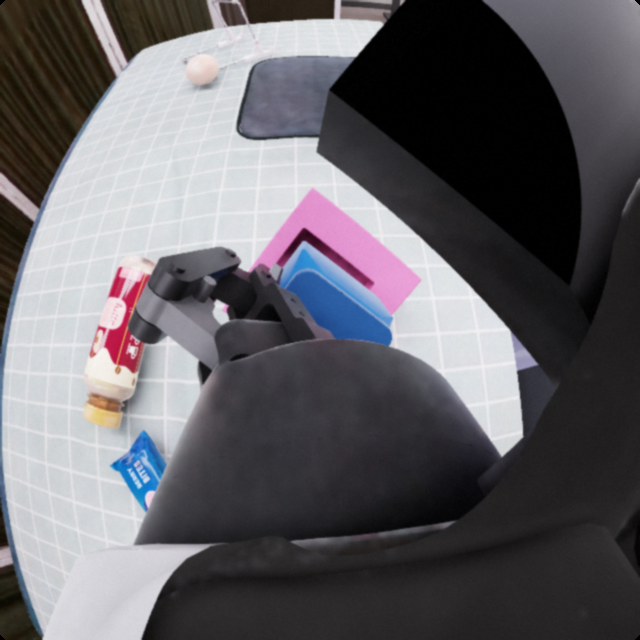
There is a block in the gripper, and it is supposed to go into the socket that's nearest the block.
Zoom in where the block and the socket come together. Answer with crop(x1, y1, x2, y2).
crop(190, 170, 400, 380)
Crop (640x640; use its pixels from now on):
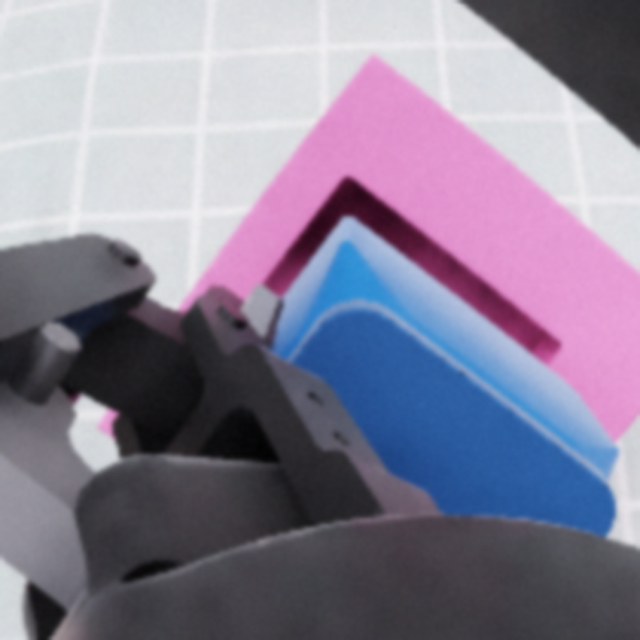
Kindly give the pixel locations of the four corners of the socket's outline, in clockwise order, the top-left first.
(346, 173), (564, 345), (394, 544), (179, 396)
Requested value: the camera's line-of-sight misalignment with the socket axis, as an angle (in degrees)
16
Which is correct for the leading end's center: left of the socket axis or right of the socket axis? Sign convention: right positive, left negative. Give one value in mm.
-1
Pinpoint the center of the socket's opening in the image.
(371, 369)
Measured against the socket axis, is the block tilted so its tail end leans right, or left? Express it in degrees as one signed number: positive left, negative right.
1
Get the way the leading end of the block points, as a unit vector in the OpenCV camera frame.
[-0.04, -0.36, 0.93]
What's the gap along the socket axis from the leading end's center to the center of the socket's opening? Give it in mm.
Unclear from this far: probably 13 to 36 mm. A closer look would help.
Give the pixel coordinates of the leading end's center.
(375, 416)
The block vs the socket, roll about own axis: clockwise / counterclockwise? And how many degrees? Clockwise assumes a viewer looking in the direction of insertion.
1° counterclockwise
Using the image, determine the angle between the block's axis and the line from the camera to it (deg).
19
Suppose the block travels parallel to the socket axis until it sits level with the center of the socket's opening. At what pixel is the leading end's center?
(370, 385)
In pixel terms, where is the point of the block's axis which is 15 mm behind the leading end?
(377, 440)
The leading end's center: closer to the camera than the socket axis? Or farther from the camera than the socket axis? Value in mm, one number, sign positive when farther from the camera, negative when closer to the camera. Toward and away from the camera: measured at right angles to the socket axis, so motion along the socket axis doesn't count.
4
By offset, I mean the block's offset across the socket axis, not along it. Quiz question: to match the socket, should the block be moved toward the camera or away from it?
Toward it
